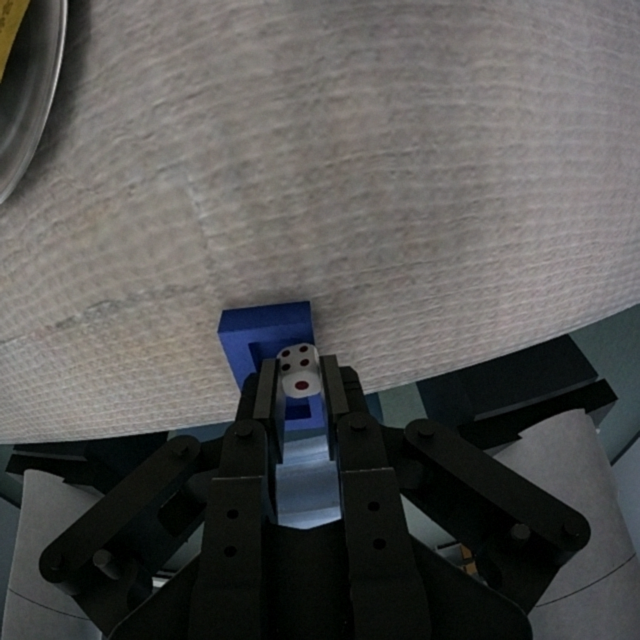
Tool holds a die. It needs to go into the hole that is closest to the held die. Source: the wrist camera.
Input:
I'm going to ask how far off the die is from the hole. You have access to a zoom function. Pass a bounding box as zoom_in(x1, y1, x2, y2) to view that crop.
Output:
zoom_in(240, 290, 390, 440)
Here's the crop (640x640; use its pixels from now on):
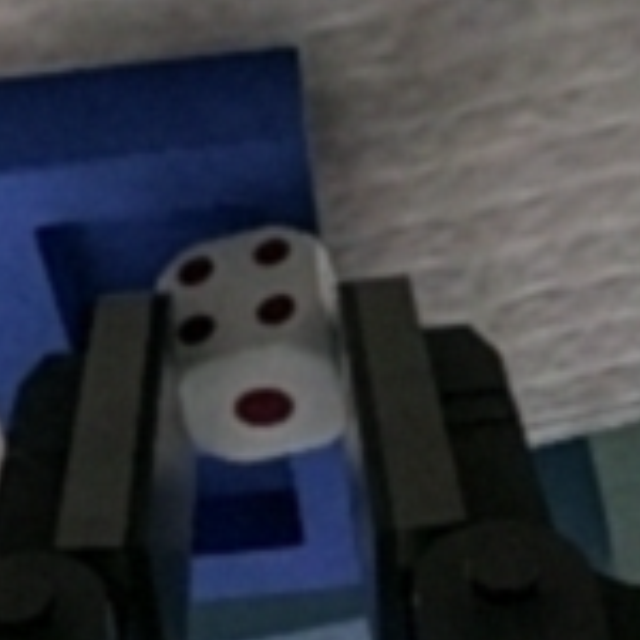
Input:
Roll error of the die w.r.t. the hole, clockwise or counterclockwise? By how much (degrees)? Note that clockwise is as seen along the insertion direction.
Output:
10° counterclockwise
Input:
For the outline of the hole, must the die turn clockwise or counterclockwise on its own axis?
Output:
Clockwise
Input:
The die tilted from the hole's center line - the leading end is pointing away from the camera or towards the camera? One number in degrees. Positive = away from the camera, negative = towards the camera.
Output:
+1
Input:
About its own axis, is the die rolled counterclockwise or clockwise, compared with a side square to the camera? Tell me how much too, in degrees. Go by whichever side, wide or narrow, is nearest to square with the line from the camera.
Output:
15° counterclockwise
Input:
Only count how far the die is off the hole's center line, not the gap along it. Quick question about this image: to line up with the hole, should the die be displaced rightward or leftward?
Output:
It should be displaced leftward.
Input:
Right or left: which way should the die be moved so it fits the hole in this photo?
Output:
left
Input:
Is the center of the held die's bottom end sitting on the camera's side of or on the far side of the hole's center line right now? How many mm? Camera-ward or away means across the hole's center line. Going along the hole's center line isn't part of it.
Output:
3 mm to the camera's side
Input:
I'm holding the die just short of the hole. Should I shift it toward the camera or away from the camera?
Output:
I should shift it away from the camera.
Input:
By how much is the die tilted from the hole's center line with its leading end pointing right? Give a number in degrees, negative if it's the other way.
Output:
-1
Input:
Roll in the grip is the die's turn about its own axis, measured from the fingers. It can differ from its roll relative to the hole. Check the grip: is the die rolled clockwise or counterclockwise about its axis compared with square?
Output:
Counterclockwise
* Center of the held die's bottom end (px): [256, 286]
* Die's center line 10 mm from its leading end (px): [260, 359]
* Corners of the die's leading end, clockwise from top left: [155, 251], [310, 212], [351, 319], [206, 354]
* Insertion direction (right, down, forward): [-0.08, -0.63, 0.77]
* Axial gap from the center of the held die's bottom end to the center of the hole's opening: 3 mm
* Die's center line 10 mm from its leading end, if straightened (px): [259, 360]
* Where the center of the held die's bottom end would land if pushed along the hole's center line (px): [255, 267]
